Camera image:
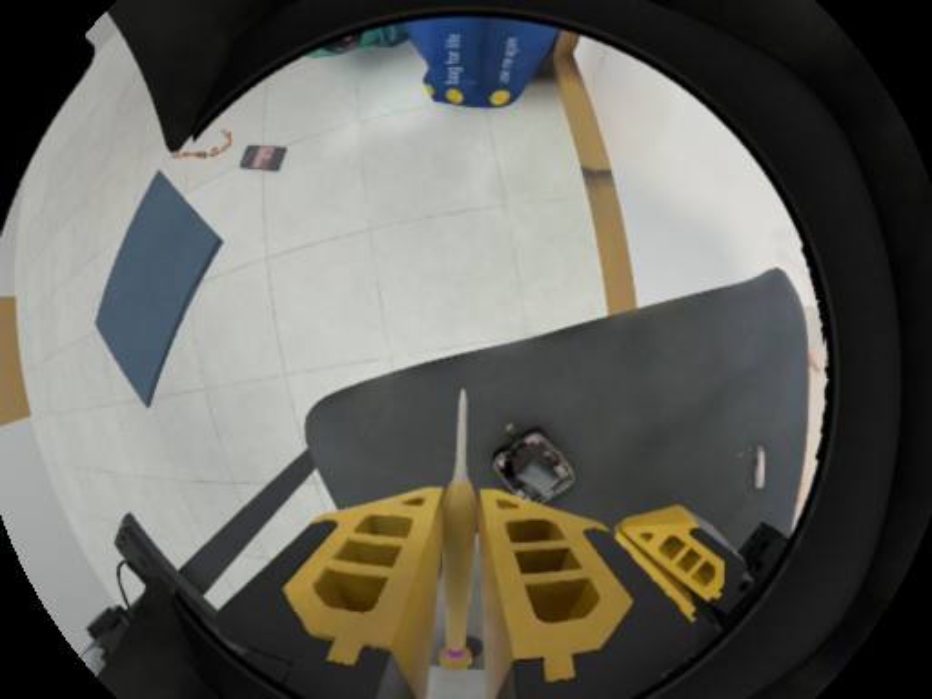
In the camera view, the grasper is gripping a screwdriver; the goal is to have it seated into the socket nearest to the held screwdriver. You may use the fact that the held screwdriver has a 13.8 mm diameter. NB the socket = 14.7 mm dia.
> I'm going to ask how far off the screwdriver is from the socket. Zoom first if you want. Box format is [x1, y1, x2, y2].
[340, 509, 530, 699]
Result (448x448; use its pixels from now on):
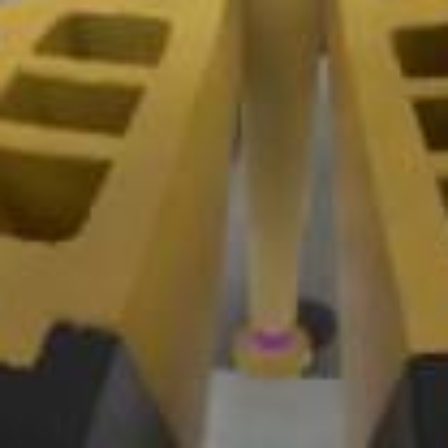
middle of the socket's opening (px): (299, 326)
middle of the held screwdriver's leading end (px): (271, 354)
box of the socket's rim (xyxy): [261, 298, 337, 355]
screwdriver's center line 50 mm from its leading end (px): (275, 211)
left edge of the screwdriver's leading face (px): (234, 360)
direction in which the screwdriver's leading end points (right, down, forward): [-0.03, 0.98, 0.19]
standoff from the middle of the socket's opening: 3.4 mm
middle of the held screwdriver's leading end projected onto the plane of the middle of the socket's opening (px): (274, 362)

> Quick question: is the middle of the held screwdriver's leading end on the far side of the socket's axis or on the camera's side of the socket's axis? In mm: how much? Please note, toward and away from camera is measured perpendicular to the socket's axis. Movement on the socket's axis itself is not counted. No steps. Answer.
camera's side, 7.5 mm

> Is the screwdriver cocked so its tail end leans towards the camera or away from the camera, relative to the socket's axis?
towards

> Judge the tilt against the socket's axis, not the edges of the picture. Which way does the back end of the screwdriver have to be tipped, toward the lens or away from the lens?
Away from the lens

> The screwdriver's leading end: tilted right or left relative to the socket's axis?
left

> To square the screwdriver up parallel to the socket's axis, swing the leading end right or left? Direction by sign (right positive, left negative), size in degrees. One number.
9
